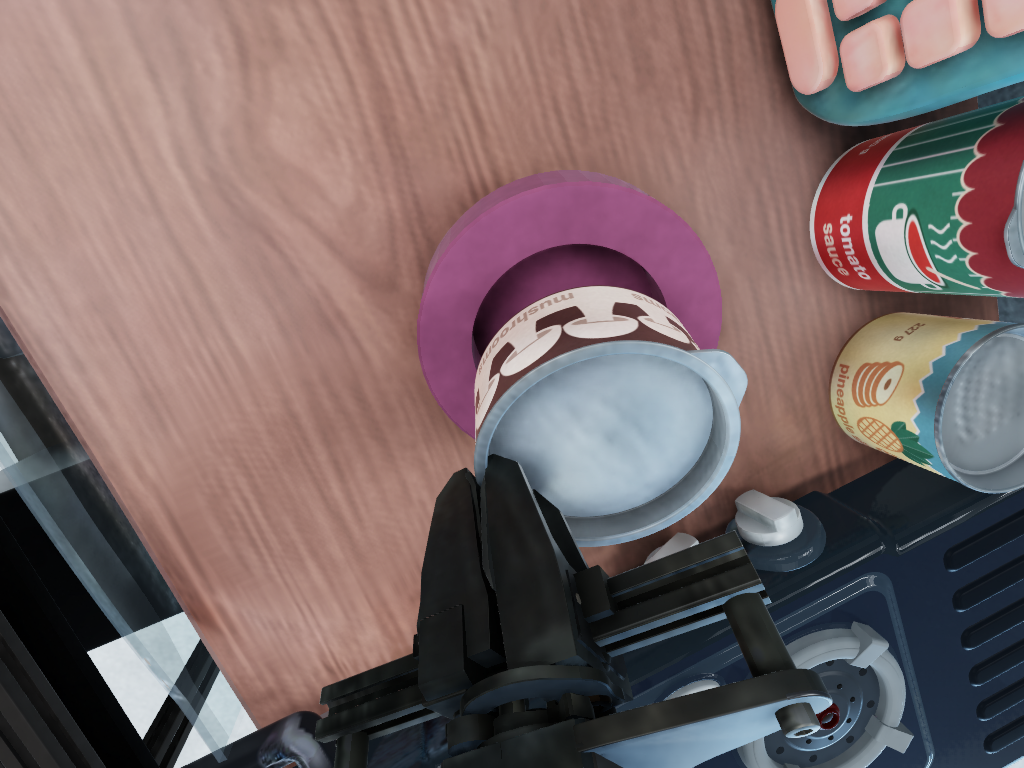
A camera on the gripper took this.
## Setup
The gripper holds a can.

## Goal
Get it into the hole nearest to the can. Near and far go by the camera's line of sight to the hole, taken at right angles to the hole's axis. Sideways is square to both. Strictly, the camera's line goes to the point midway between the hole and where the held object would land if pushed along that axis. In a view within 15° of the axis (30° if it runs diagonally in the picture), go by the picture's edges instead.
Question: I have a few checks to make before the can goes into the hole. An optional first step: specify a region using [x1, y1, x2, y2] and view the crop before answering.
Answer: [370, 140, 760, 530]
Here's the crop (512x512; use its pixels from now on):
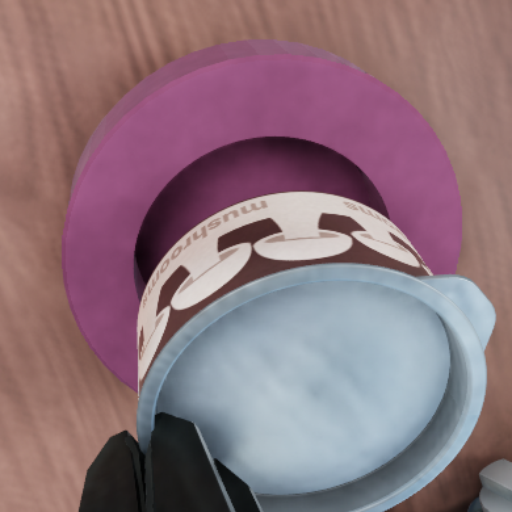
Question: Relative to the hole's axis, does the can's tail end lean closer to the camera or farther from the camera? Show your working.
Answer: Leading end at (281, 323)
30 mm back along its center line: (311, 411)
If it were straight, that would be at (310, 402)
The difference has a component of 9.2 px farther from the camera
At about 4.11 px/mm, that's 9.2 / 4.11 = 2.2 mm
Its tail end leans asin(2.2 / 30) = 4° that way, so its leading end points closer to the camera
Final answer: Farther
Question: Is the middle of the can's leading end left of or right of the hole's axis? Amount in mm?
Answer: 0.8 mm left
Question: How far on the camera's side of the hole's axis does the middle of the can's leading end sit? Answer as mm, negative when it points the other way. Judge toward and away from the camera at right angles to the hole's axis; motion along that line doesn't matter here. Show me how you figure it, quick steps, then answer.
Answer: Leading end at (281, 323), hole at (263, 266)
Gap along the axis ≈ 27.0 mm
Pushed straight in, it lands at (262, 272)
Its miss has a component of 4.6 px farther from the camera
Scale that way ≈ 3.4 px/mm
Offset = 4.6 / 3.4 = 1.4 mm
Final answer: -1.4
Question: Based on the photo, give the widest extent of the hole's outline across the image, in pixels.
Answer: 264
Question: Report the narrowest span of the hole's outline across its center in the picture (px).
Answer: 232
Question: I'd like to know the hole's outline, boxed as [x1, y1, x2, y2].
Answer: [133, 136, 393, 374]
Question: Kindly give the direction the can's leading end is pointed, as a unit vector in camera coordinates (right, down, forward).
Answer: [-0.08, -0.56, 0.83]
